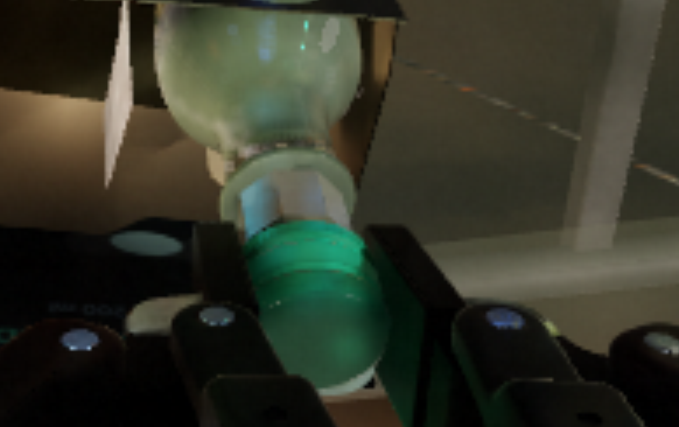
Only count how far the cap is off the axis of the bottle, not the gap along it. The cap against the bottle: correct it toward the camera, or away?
away
